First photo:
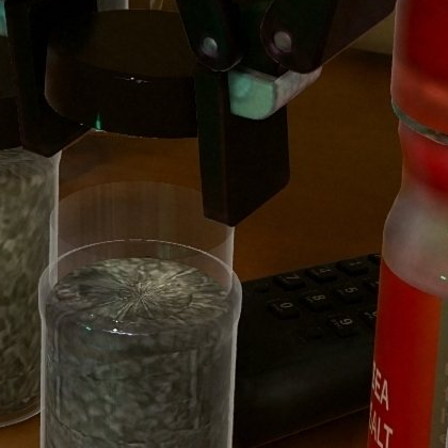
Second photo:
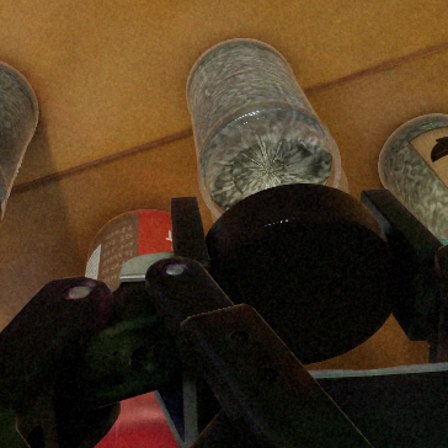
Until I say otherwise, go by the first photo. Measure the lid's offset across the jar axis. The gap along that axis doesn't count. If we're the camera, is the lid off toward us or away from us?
toward us
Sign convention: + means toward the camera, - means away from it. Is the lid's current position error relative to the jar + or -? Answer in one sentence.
The error is +.
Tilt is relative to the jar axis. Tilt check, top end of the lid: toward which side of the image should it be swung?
Left
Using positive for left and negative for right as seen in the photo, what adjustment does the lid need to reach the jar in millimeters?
+1.2 mm
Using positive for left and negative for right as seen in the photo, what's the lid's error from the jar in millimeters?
-1.2 mm
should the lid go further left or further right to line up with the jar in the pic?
further left
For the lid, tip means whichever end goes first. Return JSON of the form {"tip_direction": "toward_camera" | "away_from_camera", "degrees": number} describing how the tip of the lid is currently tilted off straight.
{"tip_direction": "toward_camera", "degrees": 3}
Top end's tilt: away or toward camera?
away
